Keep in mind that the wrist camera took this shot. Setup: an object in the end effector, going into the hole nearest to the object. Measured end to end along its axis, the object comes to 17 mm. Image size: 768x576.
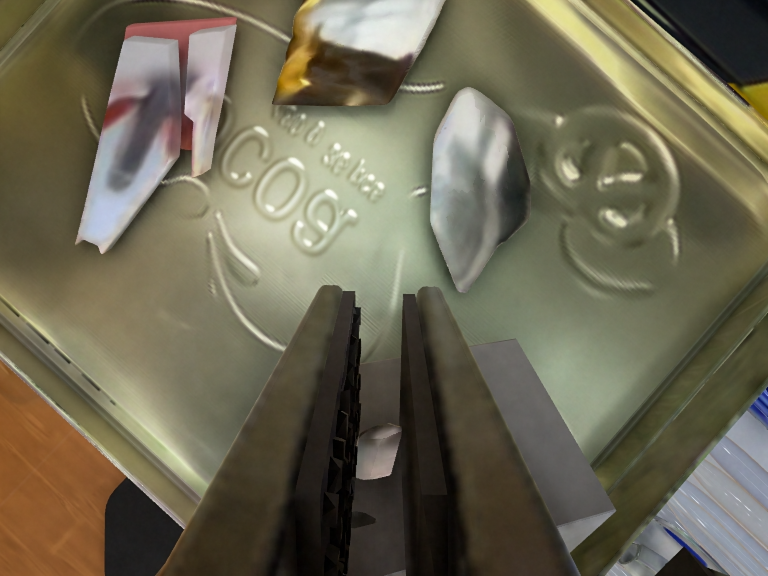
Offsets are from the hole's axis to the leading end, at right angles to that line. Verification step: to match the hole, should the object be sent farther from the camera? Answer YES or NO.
NO
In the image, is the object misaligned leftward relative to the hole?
No
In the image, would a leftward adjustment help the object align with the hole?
Yes
